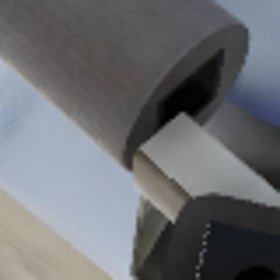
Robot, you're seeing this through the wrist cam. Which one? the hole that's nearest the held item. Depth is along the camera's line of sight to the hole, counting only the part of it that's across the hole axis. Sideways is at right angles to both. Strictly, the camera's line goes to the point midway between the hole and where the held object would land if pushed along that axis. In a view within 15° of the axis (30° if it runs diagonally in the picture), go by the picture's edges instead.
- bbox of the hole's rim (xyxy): [160, 54, 218, 143]
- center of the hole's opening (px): (189,99)
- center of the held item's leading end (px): (158,149)
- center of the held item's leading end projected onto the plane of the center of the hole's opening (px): (147,140)
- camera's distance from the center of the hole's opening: 14.1 cm
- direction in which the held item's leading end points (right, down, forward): [-0.72, -0.58, 0.38]
